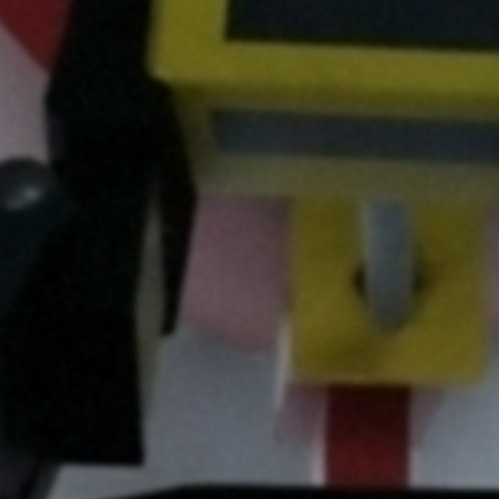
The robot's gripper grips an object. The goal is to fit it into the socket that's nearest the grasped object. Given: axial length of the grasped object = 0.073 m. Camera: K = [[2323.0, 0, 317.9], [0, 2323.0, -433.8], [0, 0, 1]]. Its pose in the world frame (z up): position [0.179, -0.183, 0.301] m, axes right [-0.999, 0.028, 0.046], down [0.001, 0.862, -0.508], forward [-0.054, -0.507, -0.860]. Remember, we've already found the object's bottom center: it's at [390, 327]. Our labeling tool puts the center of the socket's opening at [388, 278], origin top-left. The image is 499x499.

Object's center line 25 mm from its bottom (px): [387, 235]
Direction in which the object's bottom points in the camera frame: [0.04, 0.57, 0.82]
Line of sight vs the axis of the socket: 14°
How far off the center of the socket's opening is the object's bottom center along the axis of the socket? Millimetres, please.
Hard to tell when looking along the axis: probably 0 to 6 mm. A look from the side would settle it.
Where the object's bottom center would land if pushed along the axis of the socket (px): [389, 331]
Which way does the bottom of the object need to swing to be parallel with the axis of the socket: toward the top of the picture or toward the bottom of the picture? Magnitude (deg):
Up, 4°
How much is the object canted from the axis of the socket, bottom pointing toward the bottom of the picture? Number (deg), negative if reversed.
4
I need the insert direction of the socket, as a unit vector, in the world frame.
[0.00, 0.00, -1.00]
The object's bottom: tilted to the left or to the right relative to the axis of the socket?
Right
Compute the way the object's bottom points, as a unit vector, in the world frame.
[-0.08, 0.08, -0.99]
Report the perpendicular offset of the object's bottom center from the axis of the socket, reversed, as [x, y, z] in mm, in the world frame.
[-0.1, -4.8, 0.0]
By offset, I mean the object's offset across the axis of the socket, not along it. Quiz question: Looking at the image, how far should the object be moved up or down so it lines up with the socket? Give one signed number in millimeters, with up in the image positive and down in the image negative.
+5 mm
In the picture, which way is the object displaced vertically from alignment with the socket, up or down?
Down
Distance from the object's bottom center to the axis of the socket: 5 mm
